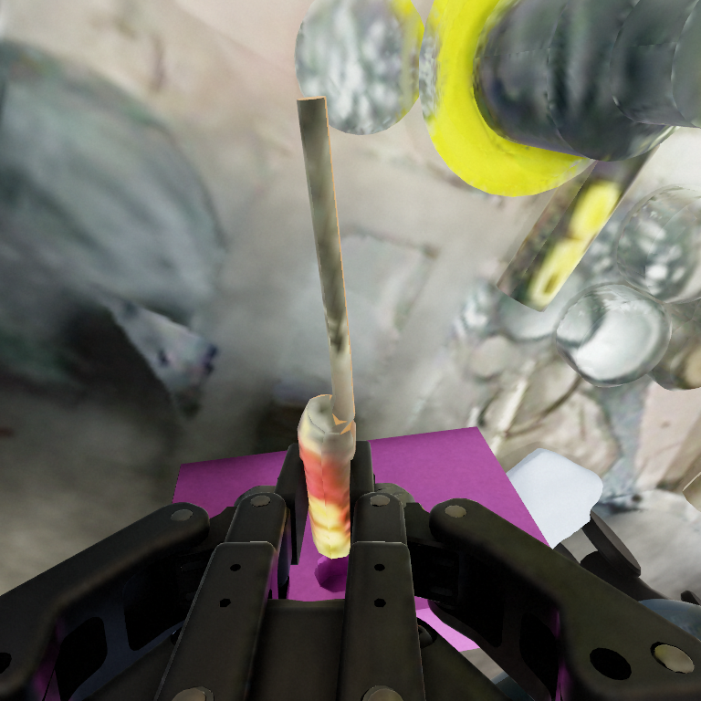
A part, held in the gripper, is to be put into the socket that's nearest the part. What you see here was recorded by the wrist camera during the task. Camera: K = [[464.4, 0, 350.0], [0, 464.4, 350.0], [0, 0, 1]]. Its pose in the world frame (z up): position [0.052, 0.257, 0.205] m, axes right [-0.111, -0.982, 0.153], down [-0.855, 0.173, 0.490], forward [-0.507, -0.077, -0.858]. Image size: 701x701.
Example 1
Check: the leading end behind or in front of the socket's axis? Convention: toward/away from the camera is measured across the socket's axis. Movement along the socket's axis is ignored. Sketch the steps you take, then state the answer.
Leading end at (335, 537), socket at (337, 570)
Gap along the axis ≈ 23.8 mm
Pushed straight in, it lands at (338, 574)
Its miss has a component of 4.5 px toward the viewer
Scale that way ≈ 2.15 px/mm
Offset = 4.5 / 2.15 = 2.1 mm
Answer: in front

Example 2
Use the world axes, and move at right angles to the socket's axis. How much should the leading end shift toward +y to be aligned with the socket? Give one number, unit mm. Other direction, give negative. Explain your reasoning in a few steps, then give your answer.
Move to the right ≈ -0.3 mm, along [-0.08, -0.99, 0.06]
Move away from the viewer ≈ 2.1 mm, along [-0.01, -0.06, -1.00]
y: -0.3 × -0.99 + 2.1 × -0.06 = 0.2 mm
Answer: 0.2

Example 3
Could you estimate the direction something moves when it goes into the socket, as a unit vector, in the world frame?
[-1.00, 0.08, 0.00]

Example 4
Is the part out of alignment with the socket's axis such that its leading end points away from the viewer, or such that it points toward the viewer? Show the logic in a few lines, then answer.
If it were straight, the part would be seen about 38° from end-on
It's seen about 30° from end-on
Its rear end leans 38 - 30 = 8° toward the viewer, so its leading end points away from the viewer
Answer: away

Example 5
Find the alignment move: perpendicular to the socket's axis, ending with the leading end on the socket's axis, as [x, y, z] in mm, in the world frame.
[0.0, 0.2, -2.1]
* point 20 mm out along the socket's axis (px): (335, 539)
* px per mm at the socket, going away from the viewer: 2.1
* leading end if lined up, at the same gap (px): (334, 532)
